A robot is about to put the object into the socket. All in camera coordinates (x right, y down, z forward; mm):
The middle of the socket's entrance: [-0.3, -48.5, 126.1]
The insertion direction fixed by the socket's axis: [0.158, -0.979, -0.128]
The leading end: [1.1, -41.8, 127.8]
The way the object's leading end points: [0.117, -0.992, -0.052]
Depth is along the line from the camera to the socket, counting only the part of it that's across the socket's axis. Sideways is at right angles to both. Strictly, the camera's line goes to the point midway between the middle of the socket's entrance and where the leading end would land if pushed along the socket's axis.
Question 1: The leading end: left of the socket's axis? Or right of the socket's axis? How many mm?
3 mm right
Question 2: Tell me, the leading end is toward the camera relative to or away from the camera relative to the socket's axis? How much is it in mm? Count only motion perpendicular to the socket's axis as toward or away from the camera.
1 mm away
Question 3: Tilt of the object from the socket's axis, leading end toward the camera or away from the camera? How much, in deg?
4 deg away
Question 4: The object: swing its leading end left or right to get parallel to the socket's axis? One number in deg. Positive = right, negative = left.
2
